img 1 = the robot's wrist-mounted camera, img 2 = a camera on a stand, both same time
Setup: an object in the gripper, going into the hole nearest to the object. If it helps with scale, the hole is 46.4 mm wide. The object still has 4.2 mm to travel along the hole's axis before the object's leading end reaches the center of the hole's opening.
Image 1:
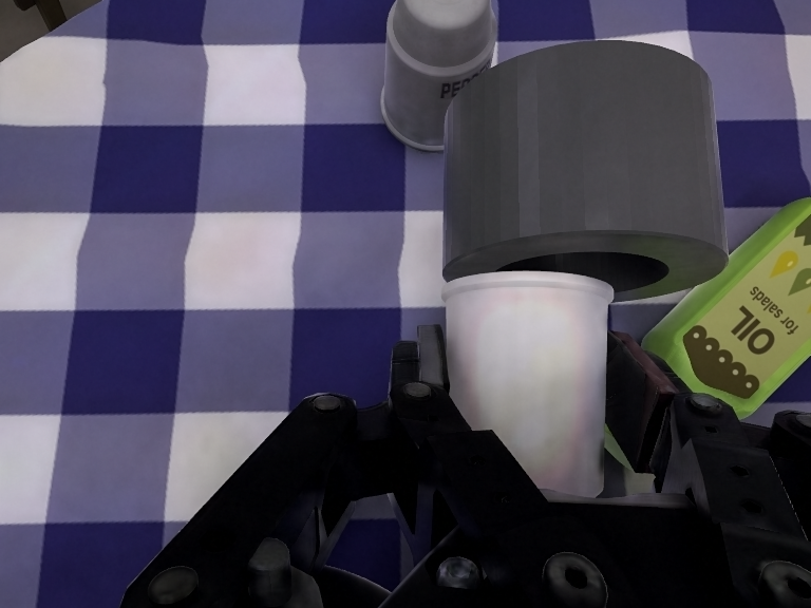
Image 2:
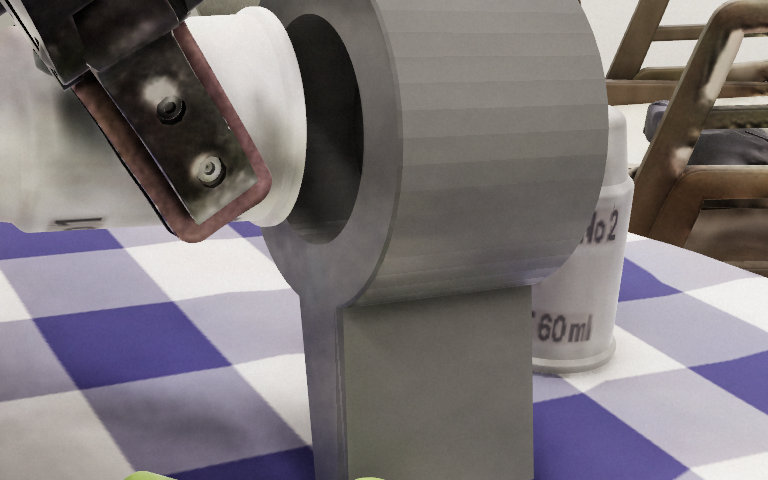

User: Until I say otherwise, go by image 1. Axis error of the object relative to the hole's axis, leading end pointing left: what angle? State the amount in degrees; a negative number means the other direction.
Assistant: -1

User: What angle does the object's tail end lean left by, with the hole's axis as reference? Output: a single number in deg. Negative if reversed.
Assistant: +1

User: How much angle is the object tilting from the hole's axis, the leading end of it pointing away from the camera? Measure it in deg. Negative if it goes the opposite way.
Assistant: -1

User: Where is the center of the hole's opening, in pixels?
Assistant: (576, 277)

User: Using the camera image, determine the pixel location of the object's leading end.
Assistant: (524, 291)

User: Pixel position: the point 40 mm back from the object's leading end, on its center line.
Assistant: (523, 441)

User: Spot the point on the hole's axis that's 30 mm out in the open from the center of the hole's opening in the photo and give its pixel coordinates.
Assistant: (580, 387)

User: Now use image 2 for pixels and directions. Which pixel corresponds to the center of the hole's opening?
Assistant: (309, 130)

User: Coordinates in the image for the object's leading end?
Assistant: (263, 117)

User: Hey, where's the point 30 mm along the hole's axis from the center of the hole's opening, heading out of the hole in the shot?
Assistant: (166, 136)

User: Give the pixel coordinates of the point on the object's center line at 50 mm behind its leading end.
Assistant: (17, 130)

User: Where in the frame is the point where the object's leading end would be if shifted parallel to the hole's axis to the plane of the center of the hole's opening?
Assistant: (281, 117)

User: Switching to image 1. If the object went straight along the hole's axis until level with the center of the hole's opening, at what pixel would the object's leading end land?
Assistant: (524, 276)

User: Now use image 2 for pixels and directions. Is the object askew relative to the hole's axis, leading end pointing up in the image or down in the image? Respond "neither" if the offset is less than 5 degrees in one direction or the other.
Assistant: neither

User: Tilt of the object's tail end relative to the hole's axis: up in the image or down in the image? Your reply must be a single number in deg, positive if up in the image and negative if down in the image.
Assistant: -1

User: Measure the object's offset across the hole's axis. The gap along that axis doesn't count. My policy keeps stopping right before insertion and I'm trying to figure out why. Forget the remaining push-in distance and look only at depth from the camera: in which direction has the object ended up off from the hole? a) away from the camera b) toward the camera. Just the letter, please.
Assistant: a

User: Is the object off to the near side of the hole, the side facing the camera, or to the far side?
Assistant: far
